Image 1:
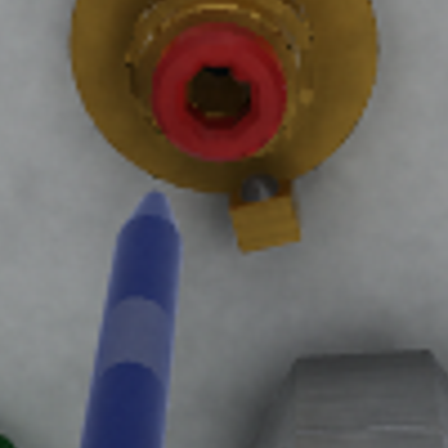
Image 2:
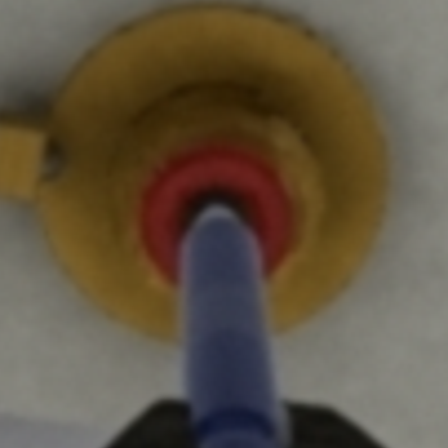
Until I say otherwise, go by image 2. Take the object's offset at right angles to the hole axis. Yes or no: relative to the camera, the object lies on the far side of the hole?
No

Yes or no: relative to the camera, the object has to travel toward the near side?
No
